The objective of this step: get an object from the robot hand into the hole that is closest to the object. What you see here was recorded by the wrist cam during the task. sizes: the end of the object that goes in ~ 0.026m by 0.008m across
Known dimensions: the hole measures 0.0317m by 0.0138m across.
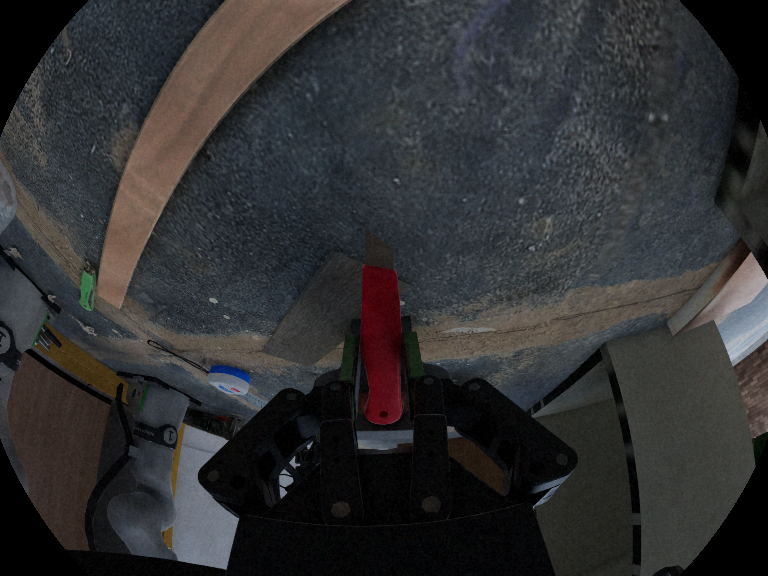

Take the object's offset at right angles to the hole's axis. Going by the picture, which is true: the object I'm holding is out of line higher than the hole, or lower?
lower
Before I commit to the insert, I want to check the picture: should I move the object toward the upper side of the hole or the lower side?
Move it toward the upper side in the picture.
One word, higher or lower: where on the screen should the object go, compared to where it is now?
higher
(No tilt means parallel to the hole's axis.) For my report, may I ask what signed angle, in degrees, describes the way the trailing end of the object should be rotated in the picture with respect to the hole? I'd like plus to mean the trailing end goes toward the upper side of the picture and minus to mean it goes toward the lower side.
-24°
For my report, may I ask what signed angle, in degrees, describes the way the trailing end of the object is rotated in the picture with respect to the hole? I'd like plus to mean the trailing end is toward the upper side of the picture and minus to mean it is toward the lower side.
+24°
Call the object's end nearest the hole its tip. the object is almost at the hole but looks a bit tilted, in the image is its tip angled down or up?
its tip is angled down.
